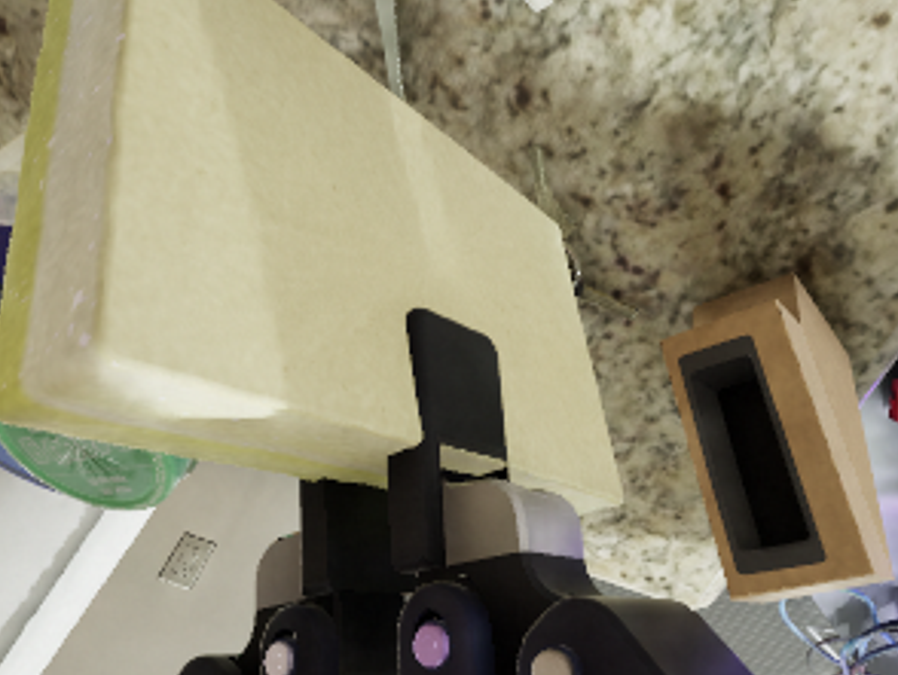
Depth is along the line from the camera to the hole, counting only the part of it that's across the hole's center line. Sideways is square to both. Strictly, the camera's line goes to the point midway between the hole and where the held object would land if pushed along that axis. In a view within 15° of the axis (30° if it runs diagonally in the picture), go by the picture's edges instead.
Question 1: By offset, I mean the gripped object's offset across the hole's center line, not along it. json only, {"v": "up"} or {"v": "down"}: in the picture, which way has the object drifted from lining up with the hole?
{"v": "down"}

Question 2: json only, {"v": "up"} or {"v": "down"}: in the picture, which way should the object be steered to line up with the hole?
{"v": "up"}

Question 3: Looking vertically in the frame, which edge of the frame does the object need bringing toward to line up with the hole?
The top edge

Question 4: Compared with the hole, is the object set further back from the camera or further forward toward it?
Further forward

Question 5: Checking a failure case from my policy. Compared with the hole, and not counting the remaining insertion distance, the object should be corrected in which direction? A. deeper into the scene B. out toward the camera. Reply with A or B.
A

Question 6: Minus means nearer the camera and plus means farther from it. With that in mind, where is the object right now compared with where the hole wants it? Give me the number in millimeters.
-7 mm
